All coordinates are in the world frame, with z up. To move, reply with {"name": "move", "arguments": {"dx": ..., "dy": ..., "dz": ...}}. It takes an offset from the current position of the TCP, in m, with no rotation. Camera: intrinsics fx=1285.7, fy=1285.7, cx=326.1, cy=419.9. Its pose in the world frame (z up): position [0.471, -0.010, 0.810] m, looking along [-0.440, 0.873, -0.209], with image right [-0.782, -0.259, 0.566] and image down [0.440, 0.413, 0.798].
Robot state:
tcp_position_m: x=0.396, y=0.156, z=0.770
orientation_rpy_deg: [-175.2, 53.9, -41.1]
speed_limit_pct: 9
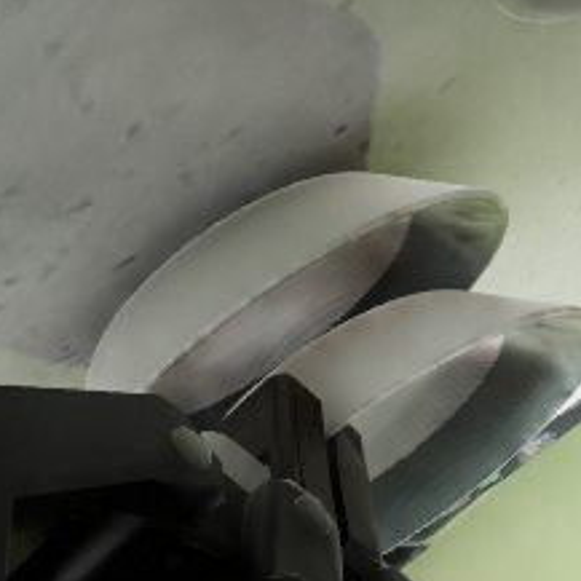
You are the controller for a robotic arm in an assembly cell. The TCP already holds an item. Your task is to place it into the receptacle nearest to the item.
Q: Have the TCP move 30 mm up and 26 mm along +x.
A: {"name": "move", "arguments": {"dx": 0.026, "dy": 0.000, "dz": 0.030}}
